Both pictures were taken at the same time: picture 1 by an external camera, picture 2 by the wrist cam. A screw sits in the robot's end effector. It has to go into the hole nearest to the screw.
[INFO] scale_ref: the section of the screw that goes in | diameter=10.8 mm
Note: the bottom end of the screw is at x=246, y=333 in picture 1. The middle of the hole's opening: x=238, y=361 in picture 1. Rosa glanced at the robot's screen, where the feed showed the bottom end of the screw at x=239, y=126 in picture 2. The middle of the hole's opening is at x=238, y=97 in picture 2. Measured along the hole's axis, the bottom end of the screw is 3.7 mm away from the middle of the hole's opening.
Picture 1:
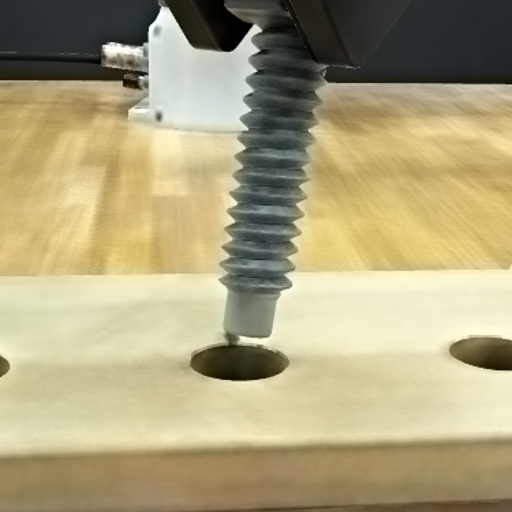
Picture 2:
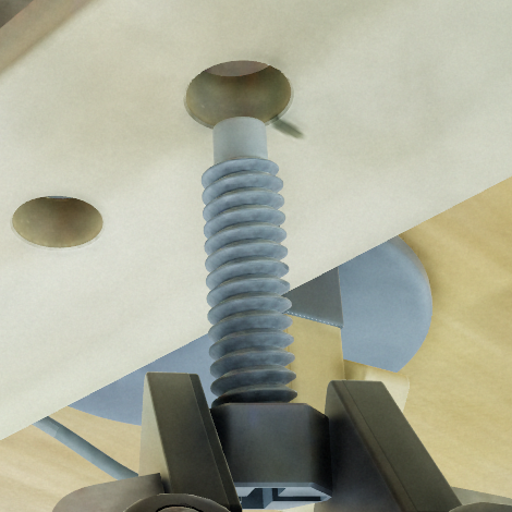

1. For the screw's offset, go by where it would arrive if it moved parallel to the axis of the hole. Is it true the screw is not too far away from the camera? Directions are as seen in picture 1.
No
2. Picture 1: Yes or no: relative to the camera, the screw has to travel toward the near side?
Yes
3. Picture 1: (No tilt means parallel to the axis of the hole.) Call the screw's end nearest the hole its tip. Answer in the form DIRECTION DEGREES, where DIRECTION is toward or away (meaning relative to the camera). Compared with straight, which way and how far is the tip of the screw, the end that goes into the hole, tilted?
toward 12
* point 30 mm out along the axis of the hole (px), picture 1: x=241, y=146
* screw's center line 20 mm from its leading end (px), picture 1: x=268, y=191
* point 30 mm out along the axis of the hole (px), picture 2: x=249, y=279
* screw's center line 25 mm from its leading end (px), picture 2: x=248, y=299
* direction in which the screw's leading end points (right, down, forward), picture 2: [-0.01, -0.95, 0.32]
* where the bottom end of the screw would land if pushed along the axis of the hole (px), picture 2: x=237, y=105
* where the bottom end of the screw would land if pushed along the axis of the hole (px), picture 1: x=245, y=357
